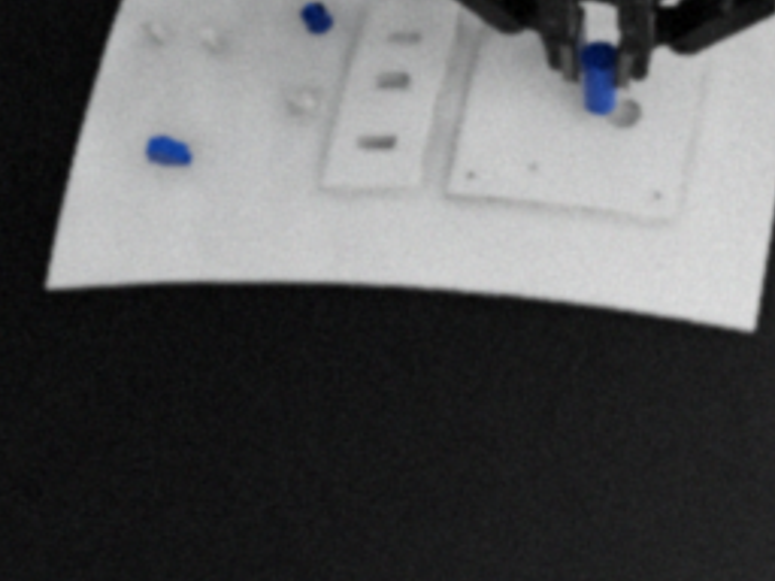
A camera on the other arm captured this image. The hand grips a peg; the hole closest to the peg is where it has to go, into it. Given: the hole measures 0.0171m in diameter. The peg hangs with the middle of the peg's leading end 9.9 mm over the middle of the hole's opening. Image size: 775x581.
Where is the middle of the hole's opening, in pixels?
(623, 112)
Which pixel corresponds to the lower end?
(599, 101)
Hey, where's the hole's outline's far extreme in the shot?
(623, 97)
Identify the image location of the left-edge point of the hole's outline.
(605, 112)
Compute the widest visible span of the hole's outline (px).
36 px
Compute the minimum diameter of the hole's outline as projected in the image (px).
29 px
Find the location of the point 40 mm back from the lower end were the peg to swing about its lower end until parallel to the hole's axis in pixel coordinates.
(598, 64)
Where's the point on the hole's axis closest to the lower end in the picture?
(623, 103)
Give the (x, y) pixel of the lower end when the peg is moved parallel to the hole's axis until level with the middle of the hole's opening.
(600, 110)
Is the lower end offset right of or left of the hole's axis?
Left
